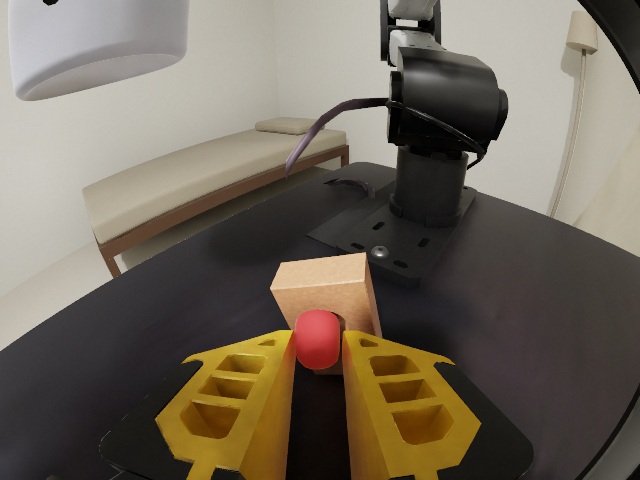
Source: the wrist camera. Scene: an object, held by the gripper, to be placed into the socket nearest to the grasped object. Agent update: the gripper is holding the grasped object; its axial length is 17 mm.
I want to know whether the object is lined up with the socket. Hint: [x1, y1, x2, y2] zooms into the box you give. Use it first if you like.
[260, 250, 380, 370]
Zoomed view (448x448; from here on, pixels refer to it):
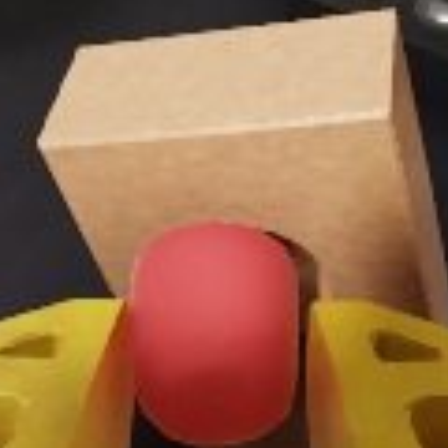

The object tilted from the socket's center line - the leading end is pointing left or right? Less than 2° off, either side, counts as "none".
left

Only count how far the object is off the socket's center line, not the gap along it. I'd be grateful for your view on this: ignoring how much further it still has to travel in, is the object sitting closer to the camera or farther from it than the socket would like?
closer

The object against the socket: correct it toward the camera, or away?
away

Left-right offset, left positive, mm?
2.7 mm

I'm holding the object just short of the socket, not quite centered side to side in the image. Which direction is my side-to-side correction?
Rightward.

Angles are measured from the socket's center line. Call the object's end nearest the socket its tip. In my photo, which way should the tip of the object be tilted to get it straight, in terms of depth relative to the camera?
Toward the camera
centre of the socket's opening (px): [240, 287]
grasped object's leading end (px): [215, 275]
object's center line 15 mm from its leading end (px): [213, 397]
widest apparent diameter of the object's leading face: 164 px
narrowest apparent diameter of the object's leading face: 110 px
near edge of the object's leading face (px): [225, 217]
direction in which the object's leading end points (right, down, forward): [0.00, -0.50, 0.87]
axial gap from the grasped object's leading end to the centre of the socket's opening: 2.1 mm
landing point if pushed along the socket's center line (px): [218, 260]
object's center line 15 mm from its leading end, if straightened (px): [186, 401]
